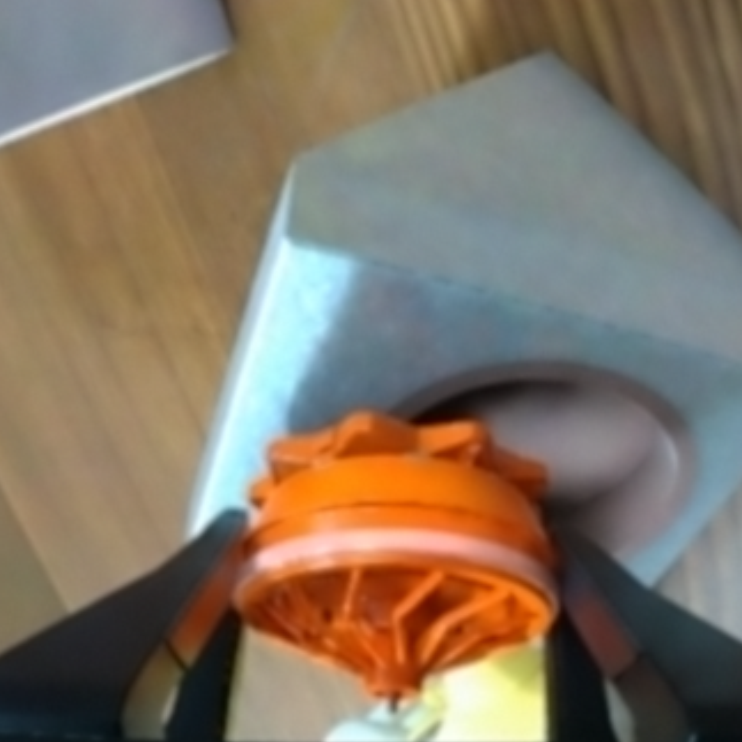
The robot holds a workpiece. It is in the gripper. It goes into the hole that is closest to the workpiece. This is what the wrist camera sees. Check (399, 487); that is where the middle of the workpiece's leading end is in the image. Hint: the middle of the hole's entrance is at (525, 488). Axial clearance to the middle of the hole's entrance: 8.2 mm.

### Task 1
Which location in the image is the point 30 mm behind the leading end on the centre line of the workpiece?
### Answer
(394, 658)
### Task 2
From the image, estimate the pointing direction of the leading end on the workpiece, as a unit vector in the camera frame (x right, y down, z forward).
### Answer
[0.03, -0.90, 0.44]
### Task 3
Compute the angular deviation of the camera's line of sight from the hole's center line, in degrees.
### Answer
50.6°
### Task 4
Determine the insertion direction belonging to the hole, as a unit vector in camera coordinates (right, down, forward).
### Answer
[0.00, -0.77, 0.64]
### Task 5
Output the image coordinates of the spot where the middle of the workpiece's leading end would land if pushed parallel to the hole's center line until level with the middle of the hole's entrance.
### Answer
(399, 450)
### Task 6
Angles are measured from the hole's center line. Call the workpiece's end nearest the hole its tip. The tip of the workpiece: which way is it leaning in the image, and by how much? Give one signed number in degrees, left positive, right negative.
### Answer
-2.8°
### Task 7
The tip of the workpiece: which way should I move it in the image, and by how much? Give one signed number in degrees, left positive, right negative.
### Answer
2.8°
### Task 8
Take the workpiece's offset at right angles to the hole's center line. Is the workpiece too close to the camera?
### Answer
Yes.
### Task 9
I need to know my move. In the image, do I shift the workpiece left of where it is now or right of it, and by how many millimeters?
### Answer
Right of it, 22 mm
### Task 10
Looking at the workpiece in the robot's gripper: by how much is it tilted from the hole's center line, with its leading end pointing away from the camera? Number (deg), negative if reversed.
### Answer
-13.5
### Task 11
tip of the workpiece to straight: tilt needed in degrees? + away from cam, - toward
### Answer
+13.5°
